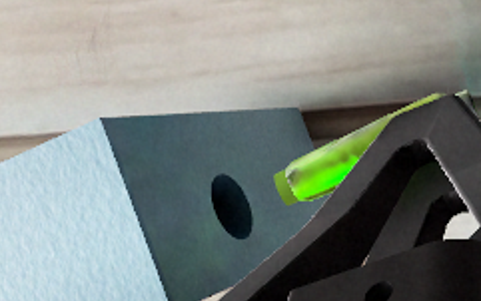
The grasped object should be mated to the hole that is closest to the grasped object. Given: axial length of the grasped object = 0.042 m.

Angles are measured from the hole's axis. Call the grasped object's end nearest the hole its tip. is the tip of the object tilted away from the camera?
no

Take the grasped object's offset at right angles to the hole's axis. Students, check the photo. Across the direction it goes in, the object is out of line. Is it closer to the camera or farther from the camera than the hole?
Closer

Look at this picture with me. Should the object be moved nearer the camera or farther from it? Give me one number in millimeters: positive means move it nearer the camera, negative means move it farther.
-6 mm
